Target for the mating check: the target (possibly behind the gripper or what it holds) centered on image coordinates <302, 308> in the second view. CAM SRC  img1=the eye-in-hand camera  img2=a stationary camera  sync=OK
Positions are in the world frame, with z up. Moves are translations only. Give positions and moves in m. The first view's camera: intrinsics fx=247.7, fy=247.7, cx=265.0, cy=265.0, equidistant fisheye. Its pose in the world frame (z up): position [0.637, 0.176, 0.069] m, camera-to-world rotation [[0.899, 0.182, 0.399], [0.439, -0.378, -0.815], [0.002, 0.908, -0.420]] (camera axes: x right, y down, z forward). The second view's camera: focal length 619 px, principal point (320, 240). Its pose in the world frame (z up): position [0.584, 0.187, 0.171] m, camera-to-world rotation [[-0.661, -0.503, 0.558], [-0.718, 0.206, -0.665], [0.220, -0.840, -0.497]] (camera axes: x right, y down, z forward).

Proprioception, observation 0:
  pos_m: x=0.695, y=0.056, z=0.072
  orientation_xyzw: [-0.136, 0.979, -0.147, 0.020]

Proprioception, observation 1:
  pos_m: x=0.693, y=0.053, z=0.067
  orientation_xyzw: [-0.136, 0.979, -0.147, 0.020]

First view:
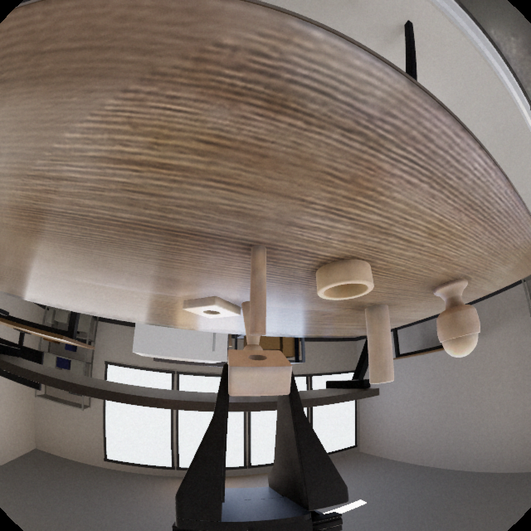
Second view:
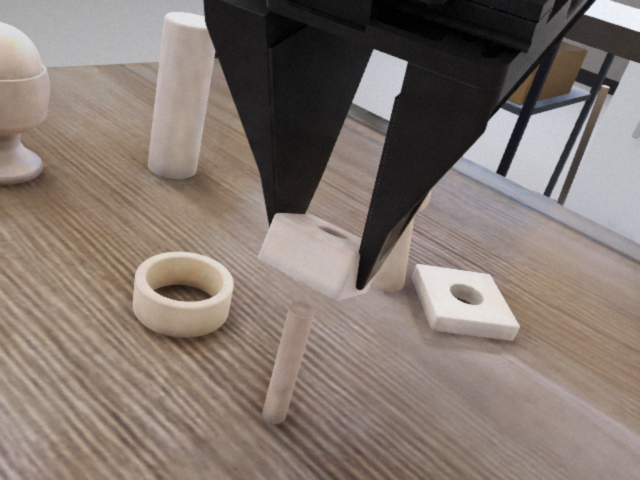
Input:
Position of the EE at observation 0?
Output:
x=0.695, y=0.056, z=0.072
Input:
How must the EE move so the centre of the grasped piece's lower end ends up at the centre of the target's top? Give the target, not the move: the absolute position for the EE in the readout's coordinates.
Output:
x=0.692, y=0.056, z=0.056
